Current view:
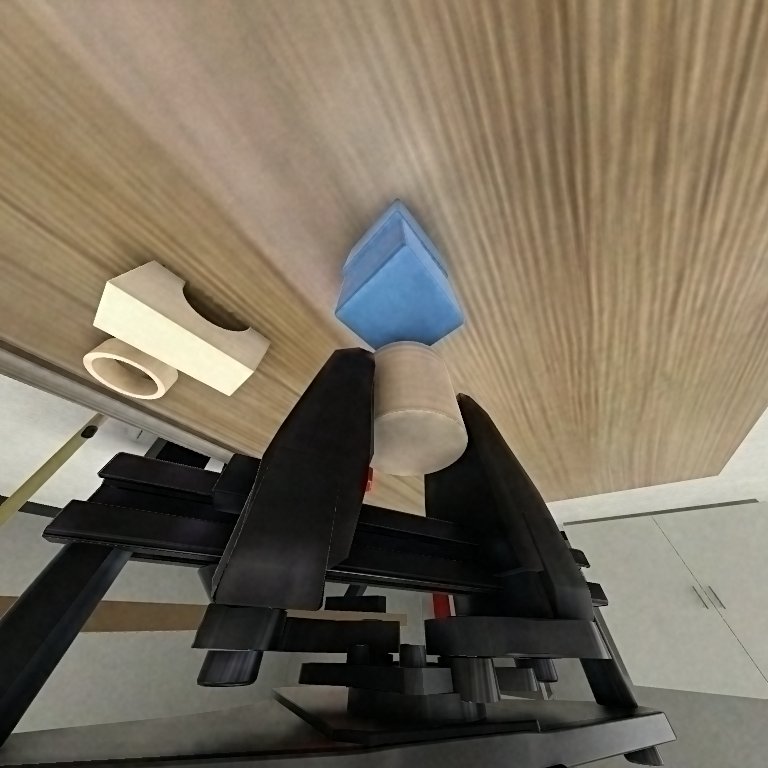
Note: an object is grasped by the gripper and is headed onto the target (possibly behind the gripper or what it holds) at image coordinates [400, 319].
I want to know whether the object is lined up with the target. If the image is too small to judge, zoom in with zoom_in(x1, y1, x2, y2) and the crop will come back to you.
zoom_in(240, 170, 570, 500)
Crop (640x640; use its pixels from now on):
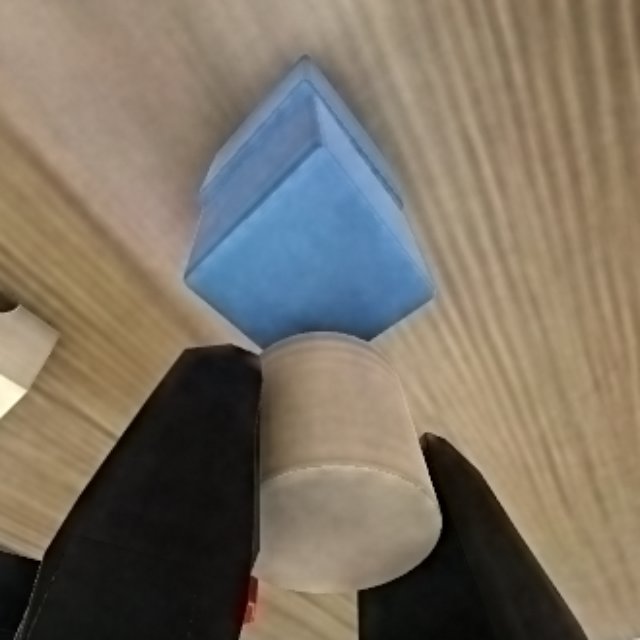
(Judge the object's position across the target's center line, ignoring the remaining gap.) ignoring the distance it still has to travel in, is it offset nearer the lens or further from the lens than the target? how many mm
further from the lens, 19.7 mm
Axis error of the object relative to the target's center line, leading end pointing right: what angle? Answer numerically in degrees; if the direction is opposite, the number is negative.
-1
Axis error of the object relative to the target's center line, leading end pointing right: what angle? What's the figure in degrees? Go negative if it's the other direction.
-1
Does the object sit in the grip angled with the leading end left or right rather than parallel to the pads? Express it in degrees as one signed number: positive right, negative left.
0
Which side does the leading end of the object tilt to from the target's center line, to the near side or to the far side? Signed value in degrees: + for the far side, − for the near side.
+5
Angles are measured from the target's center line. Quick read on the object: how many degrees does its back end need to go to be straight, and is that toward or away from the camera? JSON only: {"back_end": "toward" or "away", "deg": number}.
{"back_end": "away", "deg": 5}
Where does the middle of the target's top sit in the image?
(310, 290)
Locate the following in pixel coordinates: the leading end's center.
(318, 399)
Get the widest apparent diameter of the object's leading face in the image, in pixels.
162 px
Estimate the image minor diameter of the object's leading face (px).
125 px
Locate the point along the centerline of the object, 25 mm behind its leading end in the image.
(328, 513)
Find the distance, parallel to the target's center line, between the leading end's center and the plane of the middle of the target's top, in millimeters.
3.9 mm
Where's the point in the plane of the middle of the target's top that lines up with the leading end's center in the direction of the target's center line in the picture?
(317, 384)
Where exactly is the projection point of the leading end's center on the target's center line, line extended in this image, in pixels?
(311, 304)
